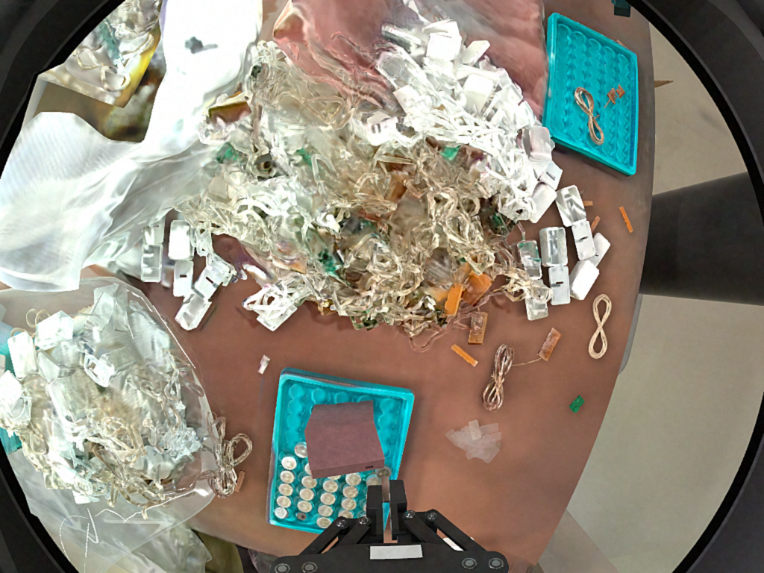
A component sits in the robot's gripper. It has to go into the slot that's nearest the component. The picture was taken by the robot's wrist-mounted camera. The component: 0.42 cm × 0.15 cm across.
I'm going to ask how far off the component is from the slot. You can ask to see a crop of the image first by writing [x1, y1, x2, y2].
[320, 420, 420, 520]
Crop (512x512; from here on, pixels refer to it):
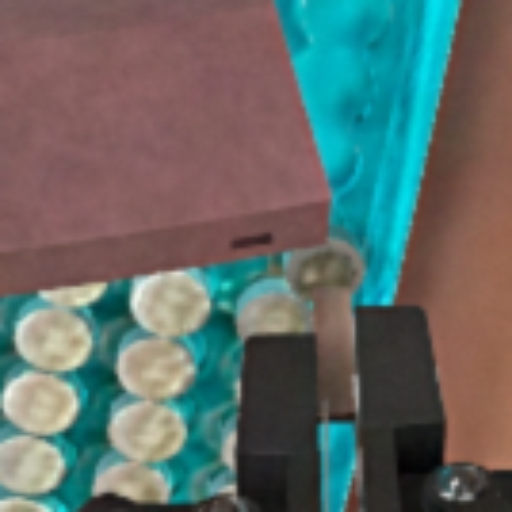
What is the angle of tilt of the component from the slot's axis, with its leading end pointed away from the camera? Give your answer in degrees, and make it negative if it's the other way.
25
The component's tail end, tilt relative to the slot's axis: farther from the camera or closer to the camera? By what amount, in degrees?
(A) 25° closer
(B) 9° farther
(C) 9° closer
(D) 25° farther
A
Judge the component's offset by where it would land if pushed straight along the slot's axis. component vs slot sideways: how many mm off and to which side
6.6 mm, right
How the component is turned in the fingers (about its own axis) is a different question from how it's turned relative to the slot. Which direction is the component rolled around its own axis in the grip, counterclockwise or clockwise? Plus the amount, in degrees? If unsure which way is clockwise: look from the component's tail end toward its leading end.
Hard to tell from this view: probably between 26° clockwise and 20° counterclockwise. A closer look or another angle would help.
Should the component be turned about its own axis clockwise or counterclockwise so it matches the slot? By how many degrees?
Can't tell exactly from this view: somewhere between 15° clockwise and 32° counterclockwise. A closer look or another angle would help.
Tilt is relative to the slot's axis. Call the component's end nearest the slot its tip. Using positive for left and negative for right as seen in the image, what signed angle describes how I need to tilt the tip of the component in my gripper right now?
9°
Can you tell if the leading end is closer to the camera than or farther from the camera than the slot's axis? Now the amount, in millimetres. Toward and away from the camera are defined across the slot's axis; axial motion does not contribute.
farther, 7.9 mm
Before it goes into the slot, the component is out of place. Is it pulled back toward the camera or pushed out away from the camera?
Pushed out
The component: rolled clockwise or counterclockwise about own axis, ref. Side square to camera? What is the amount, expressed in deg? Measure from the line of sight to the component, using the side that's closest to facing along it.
Can't tell exactly from this view: probably between 35° clockwise and 11° counterclockwise. I'd look again from closer, or from another side.
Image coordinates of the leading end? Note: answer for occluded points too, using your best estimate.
(331, 291)
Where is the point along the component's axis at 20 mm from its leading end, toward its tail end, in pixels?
(336, 409)
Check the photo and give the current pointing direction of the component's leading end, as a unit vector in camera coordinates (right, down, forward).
[-0.02, -0.16, 0.99]
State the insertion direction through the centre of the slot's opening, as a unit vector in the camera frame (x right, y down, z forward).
[-0.24, -0.52, 0.82]
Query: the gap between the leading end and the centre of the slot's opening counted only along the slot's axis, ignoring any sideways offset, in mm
4.4 mm
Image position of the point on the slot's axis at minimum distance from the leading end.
(262, 275)
